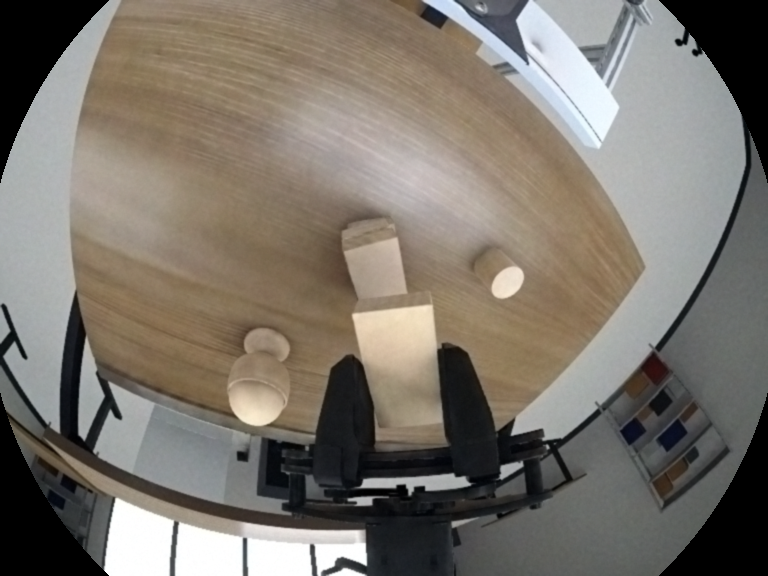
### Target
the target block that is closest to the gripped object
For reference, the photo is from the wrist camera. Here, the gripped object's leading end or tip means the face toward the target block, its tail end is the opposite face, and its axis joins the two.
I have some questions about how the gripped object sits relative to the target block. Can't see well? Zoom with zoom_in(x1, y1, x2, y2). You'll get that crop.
zoom_in(260, 190, 510, 440)
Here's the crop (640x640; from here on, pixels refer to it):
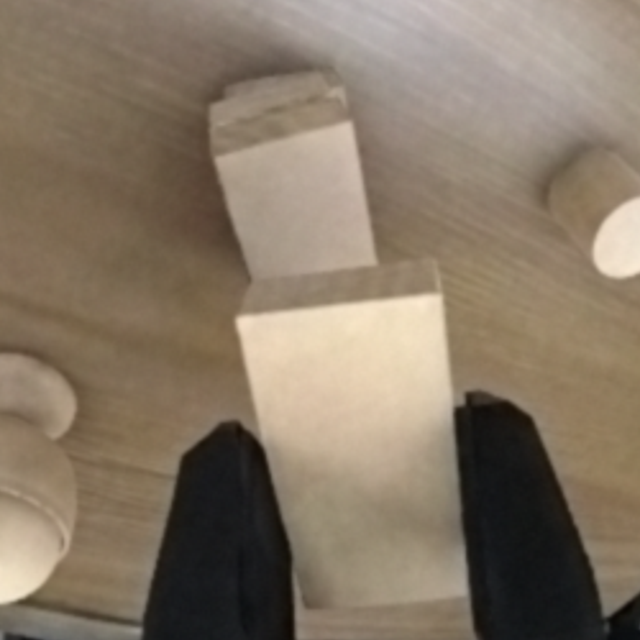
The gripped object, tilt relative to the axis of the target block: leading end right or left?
Right
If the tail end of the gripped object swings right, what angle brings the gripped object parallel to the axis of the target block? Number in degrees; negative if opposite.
10
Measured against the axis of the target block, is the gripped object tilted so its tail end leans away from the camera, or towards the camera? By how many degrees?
18° towards
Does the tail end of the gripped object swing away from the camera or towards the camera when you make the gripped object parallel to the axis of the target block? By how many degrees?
18° away
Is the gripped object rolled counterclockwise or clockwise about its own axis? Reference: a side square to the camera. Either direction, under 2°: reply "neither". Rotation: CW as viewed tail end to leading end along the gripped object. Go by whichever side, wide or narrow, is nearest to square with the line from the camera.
Counterclockwise
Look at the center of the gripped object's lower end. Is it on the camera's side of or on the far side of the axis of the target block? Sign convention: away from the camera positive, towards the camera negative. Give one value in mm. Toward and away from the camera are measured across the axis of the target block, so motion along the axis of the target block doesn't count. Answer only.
5.0
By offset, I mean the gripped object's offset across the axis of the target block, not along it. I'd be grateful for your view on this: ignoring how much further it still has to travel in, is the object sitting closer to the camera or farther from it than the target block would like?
farther
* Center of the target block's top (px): [309, 256]
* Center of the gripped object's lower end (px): [367, 428]
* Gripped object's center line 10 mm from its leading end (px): [365, 460]
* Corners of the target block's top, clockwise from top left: [211, 156], [354, 121], [389, 337], [274, 366]
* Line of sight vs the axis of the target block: 34°
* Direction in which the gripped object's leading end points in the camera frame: [0.09, -0.31, 0.95]
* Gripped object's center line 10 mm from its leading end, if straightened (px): [380, 471]
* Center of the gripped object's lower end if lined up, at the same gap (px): [354, 411]
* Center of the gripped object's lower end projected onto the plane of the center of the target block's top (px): [320, 272]
